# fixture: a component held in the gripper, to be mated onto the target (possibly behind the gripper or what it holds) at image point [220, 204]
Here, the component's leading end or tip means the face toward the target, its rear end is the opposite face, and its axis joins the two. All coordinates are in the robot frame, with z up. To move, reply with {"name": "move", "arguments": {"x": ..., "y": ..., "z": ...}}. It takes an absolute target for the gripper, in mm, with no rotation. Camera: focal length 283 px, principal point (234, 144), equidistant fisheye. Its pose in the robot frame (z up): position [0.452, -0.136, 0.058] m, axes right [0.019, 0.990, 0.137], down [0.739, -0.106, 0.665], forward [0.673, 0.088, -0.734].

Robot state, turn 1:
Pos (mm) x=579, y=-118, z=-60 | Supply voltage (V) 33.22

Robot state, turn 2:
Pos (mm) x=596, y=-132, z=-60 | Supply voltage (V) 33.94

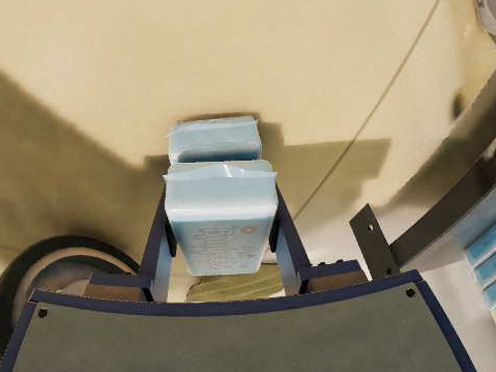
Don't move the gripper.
{"name": "move", "arguments": {"x": 596, "y": -132, "z": -60}}
